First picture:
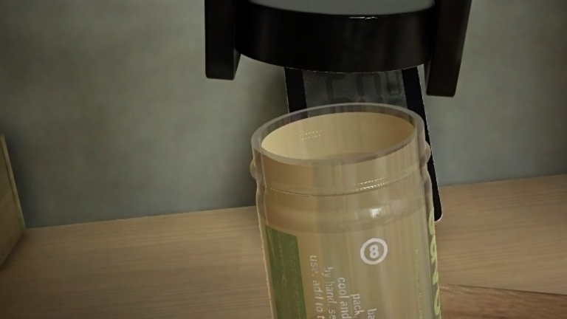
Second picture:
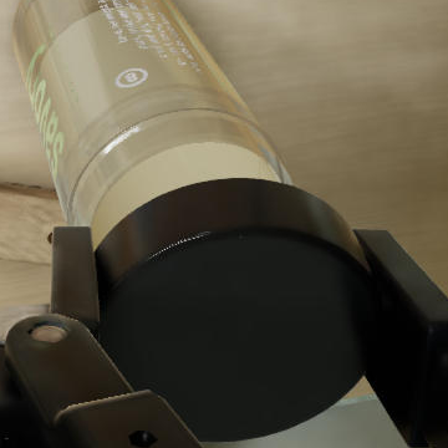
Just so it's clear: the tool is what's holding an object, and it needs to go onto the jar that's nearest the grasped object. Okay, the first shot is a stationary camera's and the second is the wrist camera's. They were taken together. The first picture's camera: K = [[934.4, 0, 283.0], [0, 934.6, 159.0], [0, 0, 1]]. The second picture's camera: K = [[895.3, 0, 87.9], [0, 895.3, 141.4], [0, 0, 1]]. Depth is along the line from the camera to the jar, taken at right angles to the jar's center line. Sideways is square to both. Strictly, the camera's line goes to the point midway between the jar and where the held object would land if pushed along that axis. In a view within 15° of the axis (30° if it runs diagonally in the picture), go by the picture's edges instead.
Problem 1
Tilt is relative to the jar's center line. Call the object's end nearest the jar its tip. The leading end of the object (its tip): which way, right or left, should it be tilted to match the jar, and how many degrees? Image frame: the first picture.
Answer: Right, 9°
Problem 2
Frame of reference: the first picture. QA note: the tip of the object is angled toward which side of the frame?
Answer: Left
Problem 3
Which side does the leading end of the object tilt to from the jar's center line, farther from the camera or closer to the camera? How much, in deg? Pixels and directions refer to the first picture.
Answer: Closer, 1°
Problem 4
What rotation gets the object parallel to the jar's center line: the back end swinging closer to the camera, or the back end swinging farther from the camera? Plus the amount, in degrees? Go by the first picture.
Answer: Closer, 1°
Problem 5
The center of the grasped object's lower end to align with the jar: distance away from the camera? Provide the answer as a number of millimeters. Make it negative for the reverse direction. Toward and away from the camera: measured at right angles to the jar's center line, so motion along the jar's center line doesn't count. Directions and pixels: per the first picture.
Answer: 4
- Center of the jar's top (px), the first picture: [336, 130]
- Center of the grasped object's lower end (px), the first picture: [333, 46]
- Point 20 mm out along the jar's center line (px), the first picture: [329, 56]
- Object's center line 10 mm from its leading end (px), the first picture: [335, 6]
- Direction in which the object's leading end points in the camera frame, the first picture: [-0.04, 0.94, 0.35]
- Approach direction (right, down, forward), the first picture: [0.12, 0.93, 0.35]
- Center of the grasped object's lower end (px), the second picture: [221, 292]
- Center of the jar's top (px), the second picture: [189, 229]
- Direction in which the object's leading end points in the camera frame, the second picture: [-0.05, -0.54, 0.84]
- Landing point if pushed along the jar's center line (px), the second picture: [184, 215]
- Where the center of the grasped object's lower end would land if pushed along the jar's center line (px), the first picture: [342, 134]
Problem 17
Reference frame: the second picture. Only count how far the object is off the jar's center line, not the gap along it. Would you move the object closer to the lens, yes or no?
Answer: No
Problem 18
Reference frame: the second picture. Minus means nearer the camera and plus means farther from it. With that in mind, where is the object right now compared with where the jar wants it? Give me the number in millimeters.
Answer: -4 mm
